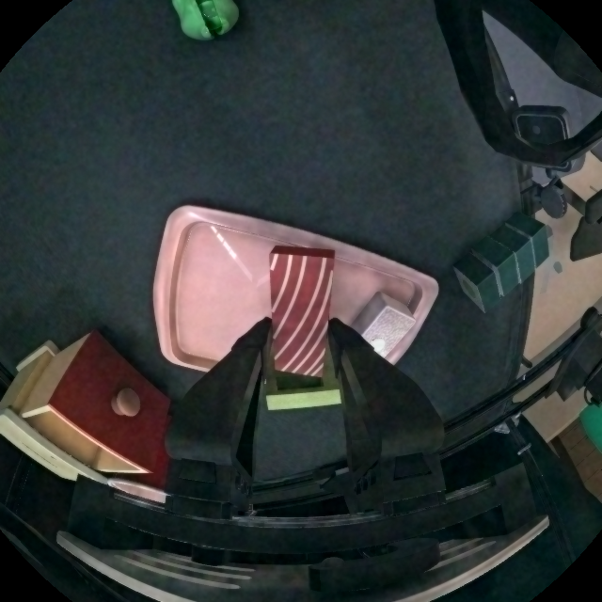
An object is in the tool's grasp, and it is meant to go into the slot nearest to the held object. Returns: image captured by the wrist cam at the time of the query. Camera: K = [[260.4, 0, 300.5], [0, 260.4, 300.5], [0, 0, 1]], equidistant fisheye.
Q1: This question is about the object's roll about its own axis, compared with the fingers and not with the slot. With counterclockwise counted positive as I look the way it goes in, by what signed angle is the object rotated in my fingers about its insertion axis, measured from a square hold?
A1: -11°
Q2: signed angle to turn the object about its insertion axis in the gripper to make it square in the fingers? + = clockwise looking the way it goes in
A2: -11°
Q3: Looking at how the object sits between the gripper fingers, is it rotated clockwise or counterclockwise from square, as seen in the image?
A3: Clockwise
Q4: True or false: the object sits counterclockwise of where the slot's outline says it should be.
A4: False.
